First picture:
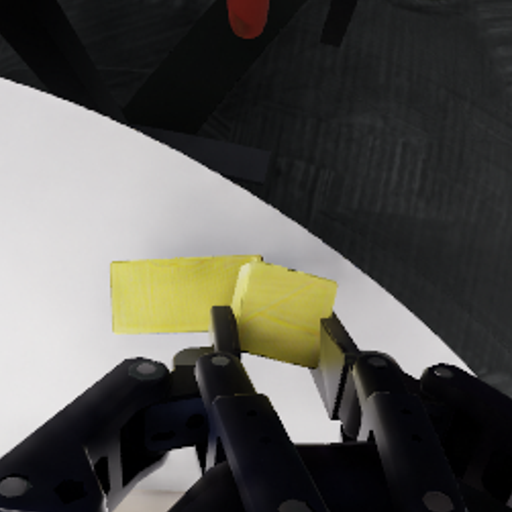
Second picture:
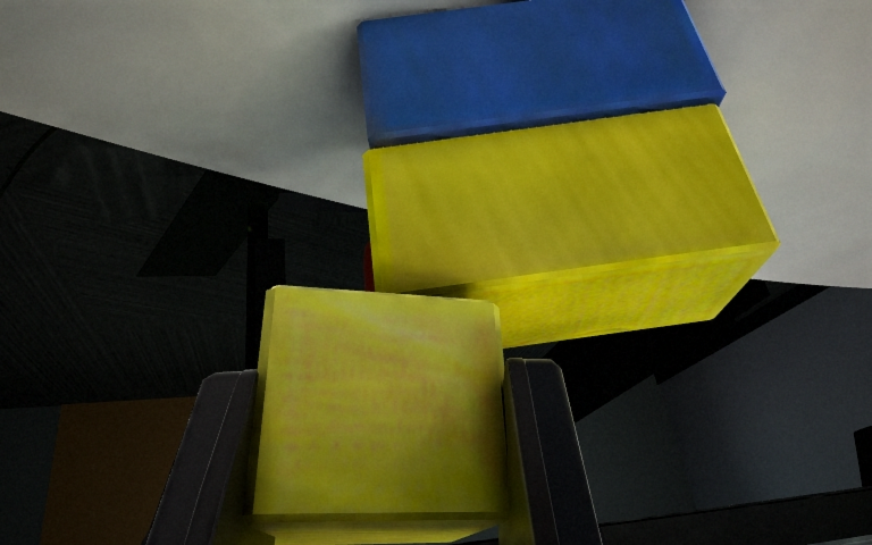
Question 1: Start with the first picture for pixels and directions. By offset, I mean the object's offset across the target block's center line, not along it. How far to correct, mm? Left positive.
31.5 mm

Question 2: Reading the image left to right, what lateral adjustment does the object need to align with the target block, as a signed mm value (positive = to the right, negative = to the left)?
-31.5 mm

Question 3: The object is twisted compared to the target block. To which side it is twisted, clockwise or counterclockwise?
Clockwise

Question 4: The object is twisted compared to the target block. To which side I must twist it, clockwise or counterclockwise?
Counterclockwise

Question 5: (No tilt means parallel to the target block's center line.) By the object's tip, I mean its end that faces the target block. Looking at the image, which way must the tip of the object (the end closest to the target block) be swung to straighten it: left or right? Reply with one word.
right

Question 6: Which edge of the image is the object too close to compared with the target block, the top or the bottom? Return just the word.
bottom

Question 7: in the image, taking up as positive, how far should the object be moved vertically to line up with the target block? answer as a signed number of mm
+7.1 mm

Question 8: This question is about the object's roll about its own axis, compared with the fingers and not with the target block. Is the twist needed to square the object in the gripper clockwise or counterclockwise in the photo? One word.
counterclockwise
